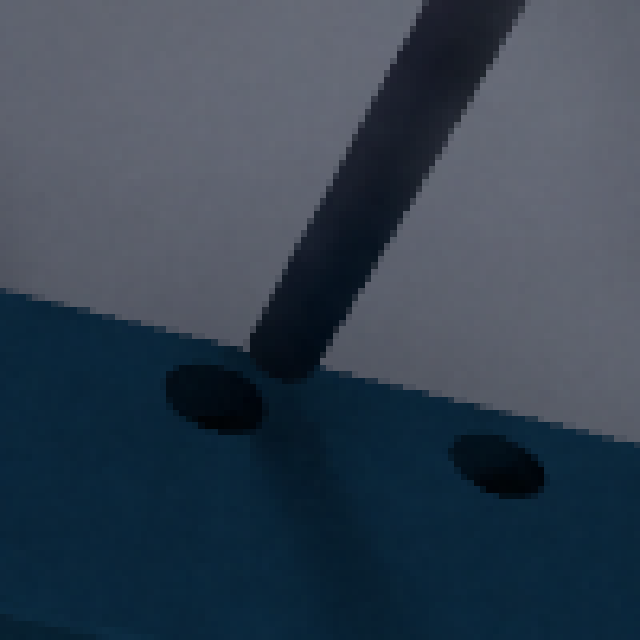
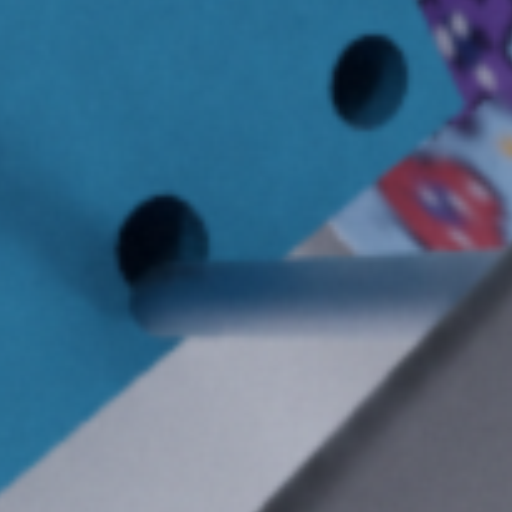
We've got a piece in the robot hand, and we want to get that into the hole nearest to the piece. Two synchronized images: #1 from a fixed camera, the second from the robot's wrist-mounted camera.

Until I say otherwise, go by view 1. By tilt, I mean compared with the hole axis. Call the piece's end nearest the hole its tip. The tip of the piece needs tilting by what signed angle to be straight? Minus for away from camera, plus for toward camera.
+19°

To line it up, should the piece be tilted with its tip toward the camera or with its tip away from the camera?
Tilt it 19° with its tip toward the camera.

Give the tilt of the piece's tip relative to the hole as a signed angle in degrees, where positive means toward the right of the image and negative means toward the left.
-7°

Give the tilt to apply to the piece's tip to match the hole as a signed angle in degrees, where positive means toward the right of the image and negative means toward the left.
+7°

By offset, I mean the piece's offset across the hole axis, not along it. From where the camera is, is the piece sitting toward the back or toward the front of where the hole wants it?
back
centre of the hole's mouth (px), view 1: (215, 397)
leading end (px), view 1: (282, 352)
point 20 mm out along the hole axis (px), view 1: (281, 191)
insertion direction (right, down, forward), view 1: [-0.23, 0.81, 0.54]
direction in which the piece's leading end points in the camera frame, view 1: [-0.27, 0.56, 0.78]
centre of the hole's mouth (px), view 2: (163, 248)
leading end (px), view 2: (163, 300)
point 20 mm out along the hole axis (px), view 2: (299, 295)
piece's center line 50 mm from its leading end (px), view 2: (393, 275)
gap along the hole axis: 0.0051 m
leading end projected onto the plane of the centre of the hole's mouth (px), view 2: (130, 288)
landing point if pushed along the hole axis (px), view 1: (265, 402)

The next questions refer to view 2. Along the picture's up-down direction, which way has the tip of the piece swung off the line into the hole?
Downward

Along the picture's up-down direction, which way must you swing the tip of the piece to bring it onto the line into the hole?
Upward
